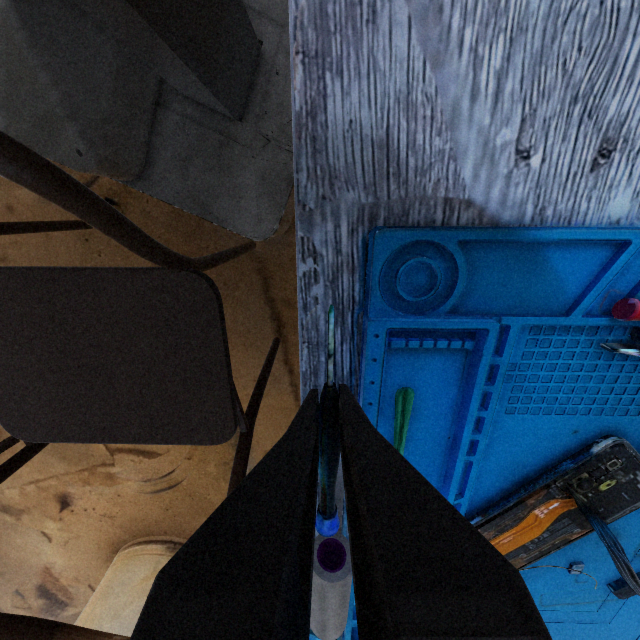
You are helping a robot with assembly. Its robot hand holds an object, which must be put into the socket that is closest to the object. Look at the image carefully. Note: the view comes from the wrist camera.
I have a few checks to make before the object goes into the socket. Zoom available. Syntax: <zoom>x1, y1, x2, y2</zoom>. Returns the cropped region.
<zoom>240, 460, 390, 610</zoom>
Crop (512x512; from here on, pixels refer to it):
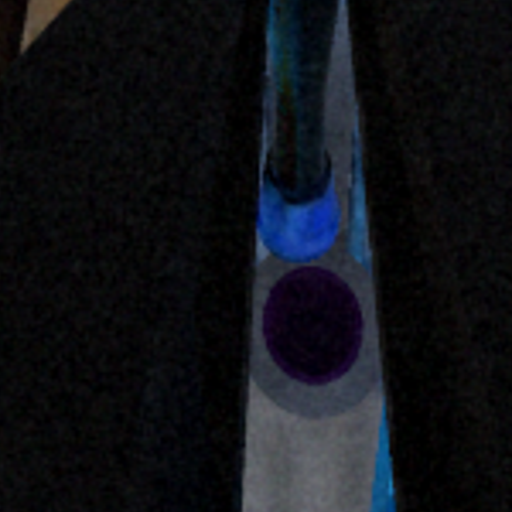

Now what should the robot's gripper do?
Shift the object 3 mm to the right. Then push it straight in.
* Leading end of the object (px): (297, 220)
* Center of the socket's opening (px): (312, 322)
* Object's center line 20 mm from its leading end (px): (299, 127)
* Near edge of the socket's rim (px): (310, 375)
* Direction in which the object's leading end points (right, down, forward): [0.00, 0.93, 0.36]
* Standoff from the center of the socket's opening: 24 mm
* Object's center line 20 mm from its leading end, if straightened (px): (302, 127)
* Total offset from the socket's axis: 3 mm
